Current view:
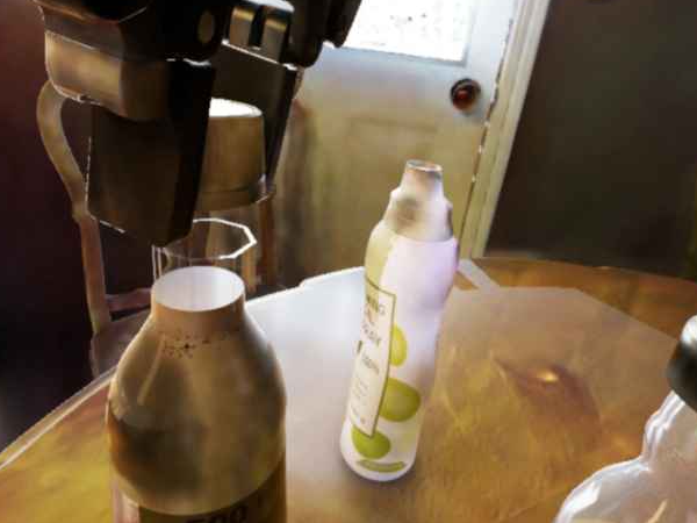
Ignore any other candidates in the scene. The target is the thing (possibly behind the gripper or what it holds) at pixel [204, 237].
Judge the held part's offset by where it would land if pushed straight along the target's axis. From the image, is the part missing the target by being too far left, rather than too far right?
Yes
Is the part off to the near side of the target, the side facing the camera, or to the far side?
near
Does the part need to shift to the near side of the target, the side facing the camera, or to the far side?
far
